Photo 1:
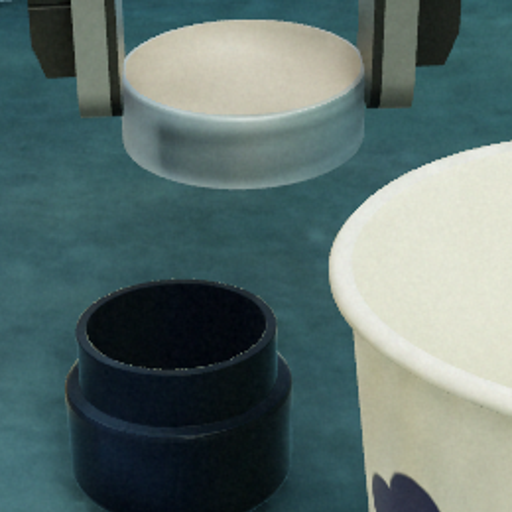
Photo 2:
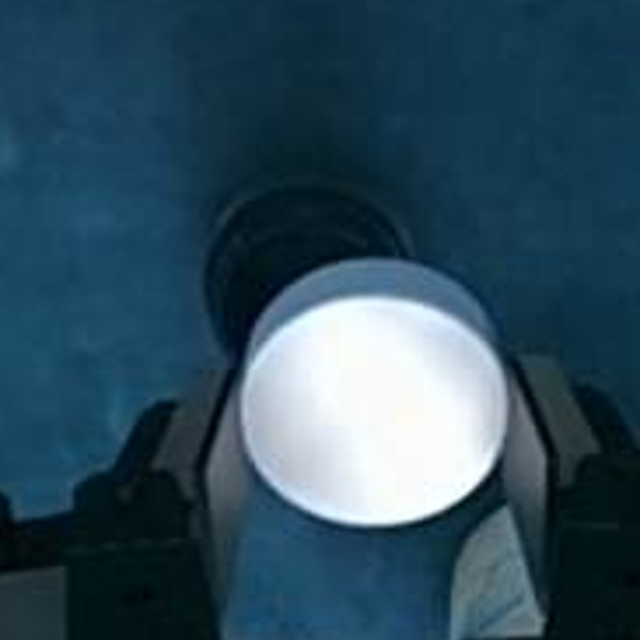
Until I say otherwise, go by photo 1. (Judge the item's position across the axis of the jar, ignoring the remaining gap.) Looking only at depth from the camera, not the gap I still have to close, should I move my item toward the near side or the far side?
Toward the near side.
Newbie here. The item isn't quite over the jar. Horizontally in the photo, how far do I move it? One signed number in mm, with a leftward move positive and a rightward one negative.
+12.4 mm
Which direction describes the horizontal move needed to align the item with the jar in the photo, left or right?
Left
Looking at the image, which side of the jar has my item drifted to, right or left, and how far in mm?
Right, 12.4 mm
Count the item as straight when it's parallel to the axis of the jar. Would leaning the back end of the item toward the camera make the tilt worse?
Yes
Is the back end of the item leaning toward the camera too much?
Yes
